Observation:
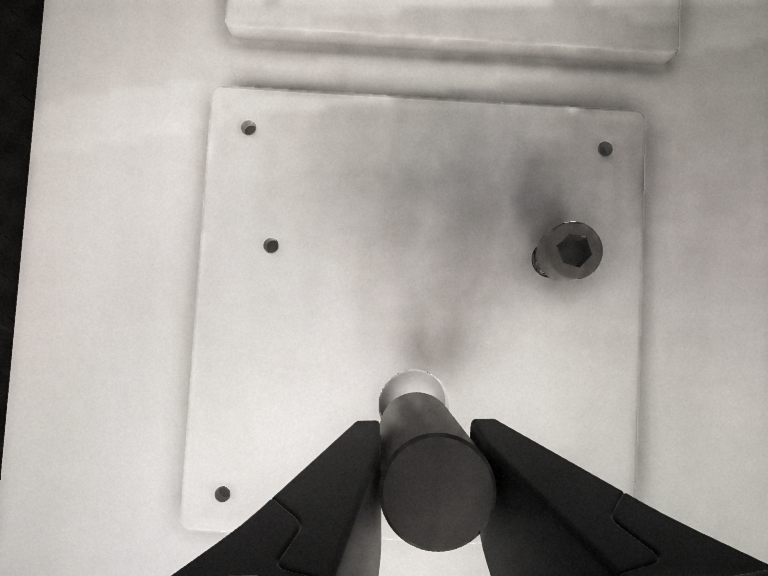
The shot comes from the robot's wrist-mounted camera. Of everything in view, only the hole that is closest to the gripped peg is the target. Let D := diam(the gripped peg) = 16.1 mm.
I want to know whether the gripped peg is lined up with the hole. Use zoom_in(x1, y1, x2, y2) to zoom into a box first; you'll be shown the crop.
zoom_in(290, 300, 500, 510)
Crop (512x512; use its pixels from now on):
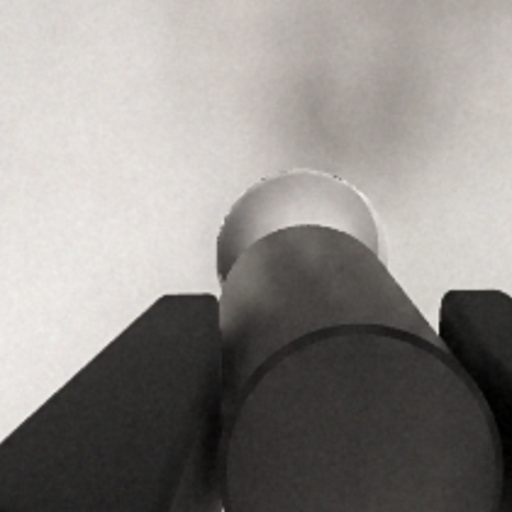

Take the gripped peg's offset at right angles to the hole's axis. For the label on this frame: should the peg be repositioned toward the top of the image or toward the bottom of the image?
Top

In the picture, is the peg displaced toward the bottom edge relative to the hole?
Yes

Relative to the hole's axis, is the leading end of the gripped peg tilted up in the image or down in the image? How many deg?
0 degrees

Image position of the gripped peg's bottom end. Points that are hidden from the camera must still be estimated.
(308, 314)

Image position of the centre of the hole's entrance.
(302, 256)

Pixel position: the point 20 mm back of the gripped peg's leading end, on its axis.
(324, 361)

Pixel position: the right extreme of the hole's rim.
(388, 256)

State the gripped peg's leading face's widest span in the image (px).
183

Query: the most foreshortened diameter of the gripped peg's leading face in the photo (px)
179

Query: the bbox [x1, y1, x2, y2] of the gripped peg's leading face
[217, 223, 398, 406]

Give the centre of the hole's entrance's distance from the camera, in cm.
15.2 cm

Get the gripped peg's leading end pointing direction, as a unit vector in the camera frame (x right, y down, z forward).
[-0.01, 0.06, 1.00]

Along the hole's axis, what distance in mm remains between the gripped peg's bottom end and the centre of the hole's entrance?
Can't tell exactly from nearly end-on: roughly 8 to 24 mm. A side view would settle it.

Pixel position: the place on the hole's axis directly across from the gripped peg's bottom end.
(315, 280)

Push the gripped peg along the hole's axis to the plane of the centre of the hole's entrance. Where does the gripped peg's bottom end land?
(295, 286)
